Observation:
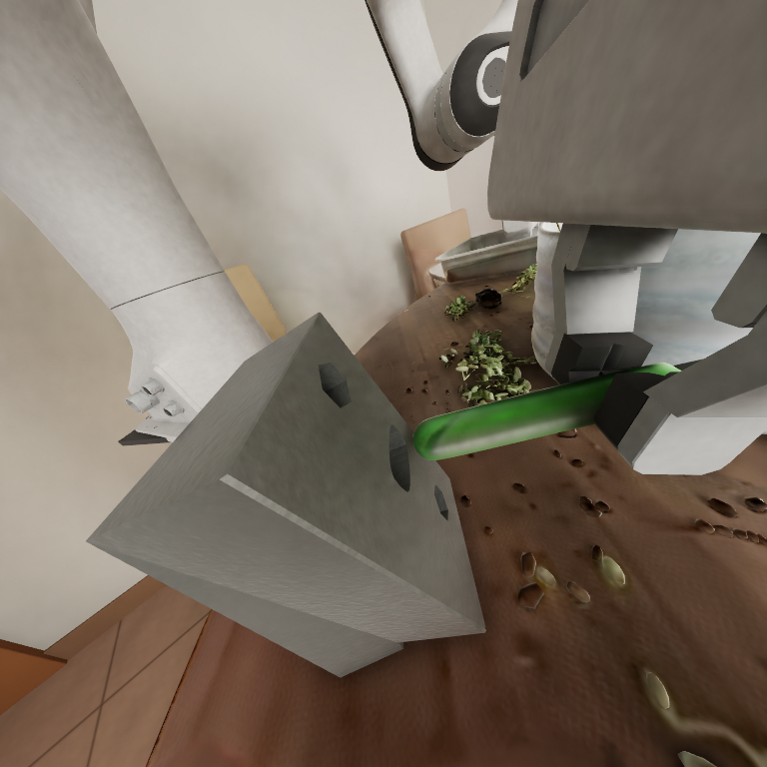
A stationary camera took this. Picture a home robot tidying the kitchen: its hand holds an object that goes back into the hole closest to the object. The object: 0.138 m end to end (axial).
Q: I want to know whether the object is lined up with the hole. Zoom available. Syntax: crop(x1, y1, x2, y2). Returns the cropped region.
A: crop(360, 340, 640, 620)
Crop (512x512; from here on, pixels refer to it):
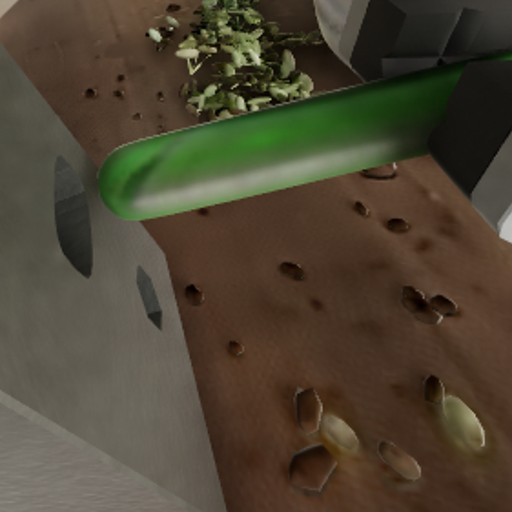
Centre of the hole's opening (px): (73, 212)
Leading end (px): (100, 187)
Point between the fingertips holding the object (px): (447, 137)
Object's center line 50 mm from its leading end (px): (406, 117)
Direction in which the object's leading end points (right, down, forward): [-0.91, 0.29, 0.29]
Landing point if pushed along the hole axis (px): (85, 193)
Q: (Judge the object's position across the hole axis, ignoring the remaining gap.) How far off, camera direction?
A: 9.5 mm too far from the camera.
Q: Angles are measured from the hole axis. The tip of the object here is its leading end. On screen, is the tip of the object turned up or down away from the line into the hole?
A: up
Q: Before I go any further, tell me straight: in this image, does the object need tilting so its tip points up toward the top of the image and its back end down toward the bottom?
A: No
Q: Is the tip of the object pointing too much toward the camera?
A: Yes
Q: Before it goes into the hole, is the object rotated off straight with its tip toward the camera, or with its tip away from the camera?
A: It's rotated with its tip toward the camera.
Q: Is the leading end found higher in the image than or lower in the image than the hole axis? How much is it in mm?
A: Higher, 2.2 mm
